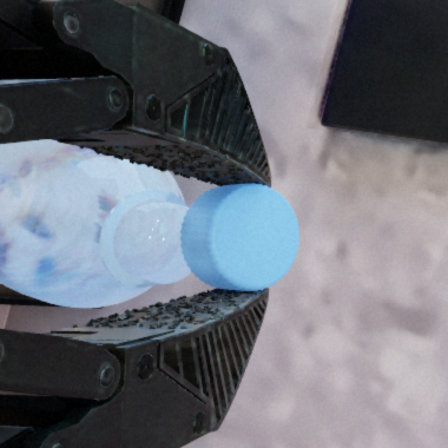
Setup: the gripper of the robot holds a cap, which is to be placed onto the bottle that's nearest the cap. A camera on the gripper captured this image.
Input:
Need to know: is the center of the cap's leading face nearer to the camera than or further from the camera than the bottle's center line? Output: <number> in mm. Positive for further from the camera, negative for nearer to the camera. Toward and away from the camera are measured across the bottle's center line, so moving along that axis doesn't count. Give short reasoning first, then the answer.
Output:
Leading end at (229, 237), bottle at (171, 244)
Gap along the axis ≈ 25.5 mm
Pushed straight on, it lands at (173, 222)
Its miss has a component of 6.3 px nearer to the camera
Scale that way ≈ 2.77 px/mm
Offset = 6.3 / 2.77 = 2.3 mm
Final answer: -2.3
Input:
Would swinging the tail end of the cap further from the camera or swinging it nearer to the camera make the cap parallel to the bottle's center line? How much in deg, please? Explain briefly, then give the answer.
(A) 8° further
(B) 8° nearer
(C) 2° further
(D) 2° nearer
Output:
If it were straight, the cap would be seen about 42° from end-on
It's seen about 34° from end-on
Its tail end leans 42 - 34 = 8° nearer to the camera, so its leading end points further from the camera
Final answer: A
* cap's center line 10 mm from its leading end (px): (250, 237)
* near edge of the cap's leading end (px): (181, 224)
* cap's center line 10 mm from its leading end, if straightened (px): (253, 243)
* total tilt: 12°
